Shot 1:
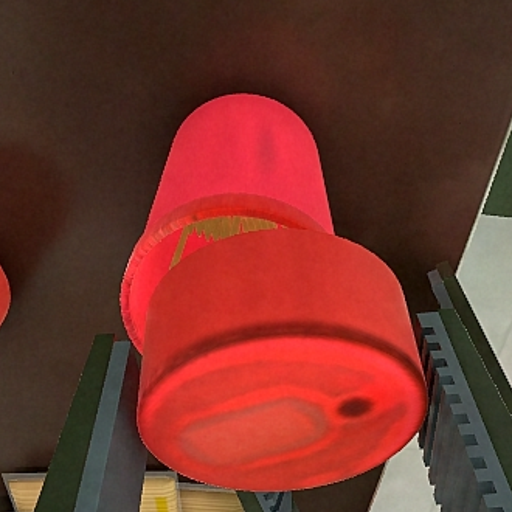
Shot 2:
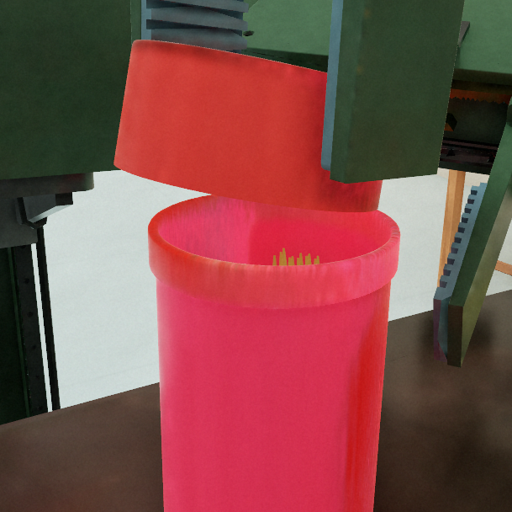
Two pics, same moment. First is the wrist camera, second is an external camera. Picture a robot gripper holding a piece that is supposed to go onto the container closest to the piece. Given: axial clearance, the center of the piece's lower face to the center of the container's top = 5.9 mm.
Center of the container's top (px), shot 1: (237, 312)
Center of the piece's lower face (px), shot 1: (277, 326)
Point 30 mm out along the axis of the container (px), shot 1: (232, 419)
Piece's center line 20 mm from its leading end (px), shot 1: (284, 412)
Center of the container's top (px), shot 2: (278, 222)
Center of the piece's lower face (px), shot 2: (251, 183)
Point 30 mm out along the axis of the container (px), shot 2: (281, 63)
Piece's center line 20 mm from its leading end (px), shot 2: (268, 82)
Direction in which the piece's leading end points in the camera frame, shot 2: [-0.19, 0.97, 0.14]
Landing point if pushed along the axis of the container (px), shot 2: (251, 212)
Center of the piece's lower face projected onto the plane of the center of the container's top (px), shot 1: (277, 309)
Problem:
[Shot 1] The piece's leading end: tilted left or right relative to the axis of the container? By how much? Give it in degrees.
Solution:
Left, 2.3°
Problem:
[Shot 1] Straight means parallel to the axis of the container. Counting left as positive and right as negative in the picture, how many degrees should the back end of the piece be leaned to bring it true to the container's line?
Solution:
2.3°
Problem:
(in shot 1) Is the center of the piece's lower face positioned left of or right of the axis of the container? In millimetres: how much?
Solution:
Right, 8.1 mm
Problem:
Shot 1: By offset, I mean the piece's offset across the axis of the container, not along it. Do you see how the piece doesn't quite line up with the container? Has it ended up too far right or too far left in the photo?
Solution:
It's ended up too far right.
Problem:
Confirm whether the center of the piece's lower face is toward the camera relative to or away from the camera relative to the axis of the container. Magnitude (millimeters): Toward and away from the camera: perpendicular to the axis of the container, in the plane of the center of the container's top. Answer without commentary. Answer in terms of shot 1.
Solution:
Toward, 0.8 mm
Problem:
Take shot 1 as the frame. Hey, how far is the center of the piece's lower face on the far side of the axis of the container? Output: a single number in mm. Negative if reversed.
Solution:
-0.8
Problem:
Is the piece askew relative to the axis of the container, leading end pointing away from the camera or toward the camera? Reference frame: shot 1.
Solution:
Toward
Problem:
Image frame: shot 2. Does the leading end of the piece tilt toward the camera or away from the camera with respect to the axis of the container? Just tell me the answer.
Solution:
Toward
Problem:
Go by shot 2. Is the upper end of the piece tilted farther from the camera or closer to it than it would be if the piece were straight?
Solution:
farther
